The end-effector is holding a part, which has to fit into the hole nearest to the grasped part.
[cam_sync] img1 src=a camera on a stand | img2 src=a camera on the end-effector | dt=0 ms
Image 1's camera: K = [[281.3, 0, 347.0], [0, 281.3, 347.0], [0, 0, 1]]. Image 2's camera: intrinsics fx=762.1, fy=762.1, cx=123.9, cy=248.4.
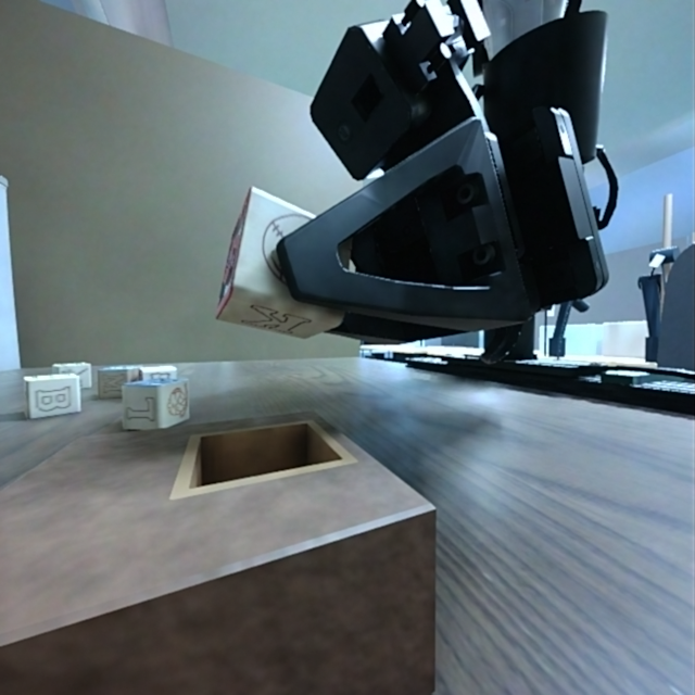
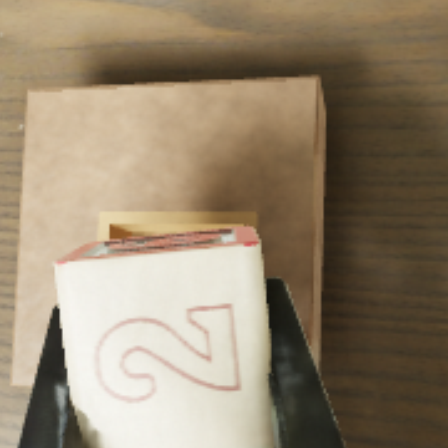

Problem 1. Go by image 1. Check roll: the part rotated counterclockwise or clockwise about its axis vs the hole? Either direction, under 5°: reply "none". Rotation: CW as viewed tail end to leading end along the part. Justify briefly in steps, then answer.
Across its leading end, its midline runs from x=220, y=309 to x=320, y=333
Matched to the hole, that would run from x=220, y=311 to x=322, y=332
So it's rolled about 7° counterclockwise
Answer: counterclockwise
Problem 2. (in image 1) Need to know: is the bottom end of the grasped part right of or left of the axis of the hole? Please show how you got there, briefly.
Leading end at x=275, y=322, hole at x=264, y=446
Gap along the axis ≈ 33.2 mm
Pushed straight in, it lands at x=276, y=433
Its miss has a component of 12.2 px right
Scale that way ≈ 3.69 px/mm
Offset = 12.2 / 3.69 = 3.3 mm
Answer: right
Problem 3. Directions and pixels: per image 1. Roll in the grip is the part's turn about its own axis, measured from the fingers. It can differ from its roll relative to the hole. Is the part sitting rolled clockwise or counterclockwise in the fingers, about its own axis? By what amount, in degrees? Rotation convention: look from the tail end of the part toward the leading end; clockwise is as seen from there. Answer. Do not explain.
clockwise, 2°
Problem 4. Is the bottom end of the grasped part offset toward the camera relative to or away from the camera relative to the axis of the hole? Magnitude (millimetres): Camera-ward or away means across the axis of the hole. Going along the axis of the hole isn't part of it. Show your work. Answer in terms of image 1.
Image 1: leading end at x=275, y=322, hole at x=264, y=446
Image 2: leading end at x=177, y=316, hole at x=172, y=294
Let g be the gap along the axis, d the offset away from image 1's camera, and s the offset to the right in image 1
s ≈ 3.3 mm
In image 1 it looks 34.5 mm out along the axis: 0.94 g + 0.35 d - 0.01 s = 34.5
In image 2 it looks -1.4 mm out along the axis: 0.24 g - 0.97 d + 0.05 s = -1.4
Solving: g = 33.1 mm, d = 9.8 mm
Answer: away, 9.8 mm
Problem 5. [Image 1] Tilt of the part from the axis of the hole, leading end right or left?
left
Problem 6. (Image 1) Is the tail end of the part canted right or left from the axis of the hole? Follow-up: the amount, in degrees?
right, 9°
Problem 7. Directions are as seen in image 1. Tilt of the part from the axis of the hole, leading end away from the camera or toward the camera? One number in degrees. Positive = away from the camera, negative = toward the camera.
-12
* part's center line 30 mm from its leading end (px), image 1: x=289, y=232
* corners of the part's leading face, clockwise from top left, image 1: x=229, y=294, x=343, y=325, x=303, y=340, x=214, y=321
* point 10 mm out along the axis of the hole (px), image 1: x=263, y=409
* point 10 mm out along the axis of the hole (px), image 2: x=161, y=292
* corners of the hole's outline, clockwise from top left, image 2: x=109, y=223, x=244, y=224, x=239, y=370, x=102, y=361
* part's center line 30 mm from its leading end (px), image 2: x=165, y=357
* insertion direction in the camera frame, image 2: [0.30, 0.09, 0.95]
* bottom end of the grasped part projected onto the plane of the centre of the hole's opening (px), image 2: x=212, y=317
